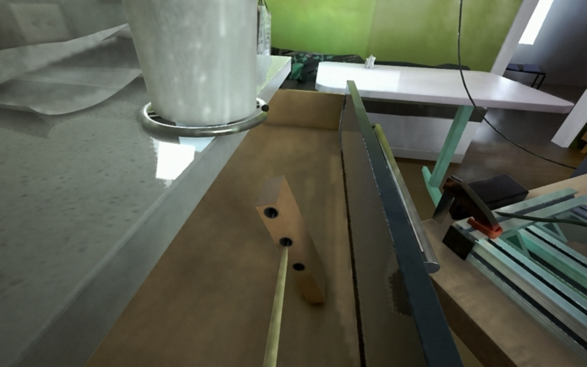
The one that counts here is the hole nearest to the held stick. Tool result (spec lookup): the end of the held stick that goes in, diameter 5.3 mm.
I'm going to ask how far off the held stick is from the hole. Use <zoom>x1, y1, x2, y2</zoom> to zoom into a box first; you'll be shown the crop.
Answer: <zoom>240, 210, 340, 310</zoom>
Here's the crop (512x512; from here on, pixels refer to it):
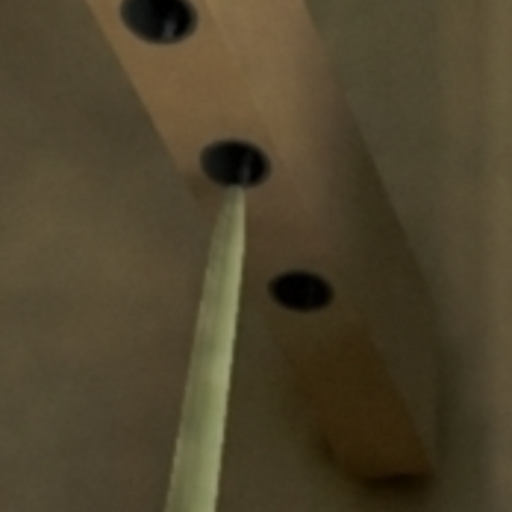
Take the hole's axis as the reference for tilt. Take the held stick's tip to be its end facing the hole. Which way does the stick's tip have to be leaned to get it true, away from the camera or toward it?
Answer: Toward
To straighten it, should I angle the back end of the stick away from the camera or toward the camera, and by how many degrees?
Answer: Away from the camera, 17.7 degrees
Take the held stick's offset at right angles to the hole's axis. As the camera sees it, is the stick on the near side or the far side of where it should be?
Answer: the far side
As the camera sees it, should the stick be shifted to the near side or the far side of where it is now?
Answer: the near side
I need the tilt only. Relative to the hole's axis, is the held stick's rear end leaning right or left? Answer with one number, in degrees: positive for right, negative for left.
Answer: +1.0
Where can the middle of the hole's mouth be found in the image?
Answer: [235, 164]
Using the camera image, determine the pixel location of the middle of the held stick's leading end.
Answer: [235, 189]
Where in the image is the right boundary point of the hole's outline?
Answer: [264, 169]
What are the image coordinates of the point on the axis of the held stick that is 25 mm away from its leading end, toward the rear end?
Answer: [223, 272]
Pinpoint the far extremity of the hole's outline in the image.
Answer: [232, 184]
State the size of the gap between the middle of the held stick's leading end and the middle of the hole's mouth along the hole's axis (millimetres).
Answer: 4
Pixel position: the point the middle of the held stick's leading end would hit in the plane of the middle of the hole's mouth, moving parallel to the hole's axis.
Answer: [237, 174]
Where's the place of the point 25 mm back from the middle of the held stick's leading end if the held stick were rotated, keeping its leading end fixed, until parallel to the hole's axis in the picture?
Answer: [214, 306]
